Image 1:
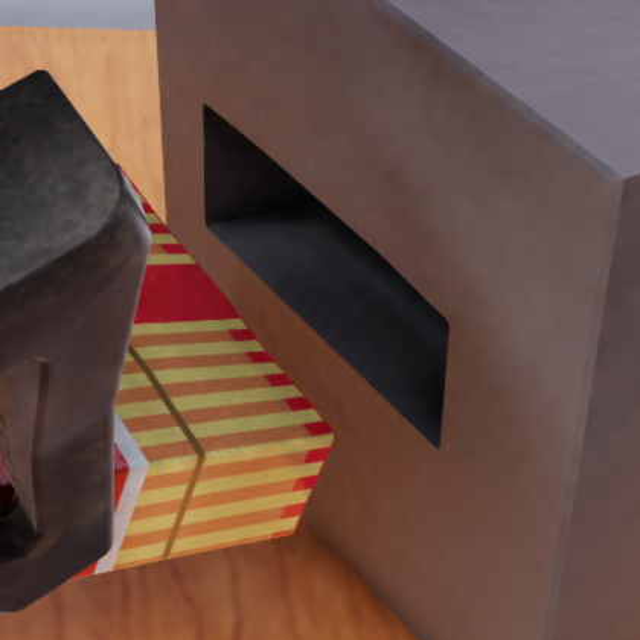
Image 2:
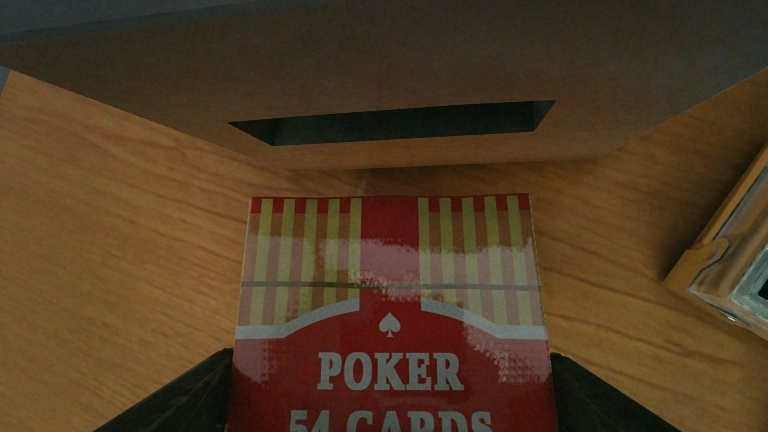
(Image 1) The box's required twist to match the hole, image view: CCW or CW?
CCW

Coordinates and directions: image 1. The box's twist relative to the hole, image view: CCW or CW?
CW

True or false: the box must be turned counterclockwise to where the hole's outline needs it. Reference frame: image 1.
True

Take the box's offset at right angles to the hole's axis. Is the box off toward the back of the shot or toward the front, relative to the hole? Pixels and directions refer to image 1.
Toward the back

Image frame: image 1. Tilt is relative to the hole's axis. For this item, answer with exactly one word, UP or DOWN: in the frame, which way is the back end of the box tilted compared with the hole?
UP

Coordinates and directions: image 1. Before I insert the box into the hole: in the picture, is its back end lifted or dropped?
Lifted

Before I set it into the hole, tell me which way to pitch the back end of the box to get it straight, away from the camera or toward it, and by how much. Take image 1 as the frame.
Away from the camera by 11°

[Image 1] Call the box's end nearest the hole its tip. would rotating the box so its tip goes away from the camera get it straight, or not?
no

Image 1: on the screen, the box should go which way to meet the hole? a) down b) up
b

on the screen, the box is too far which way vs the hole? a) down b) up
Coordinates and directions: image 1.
a
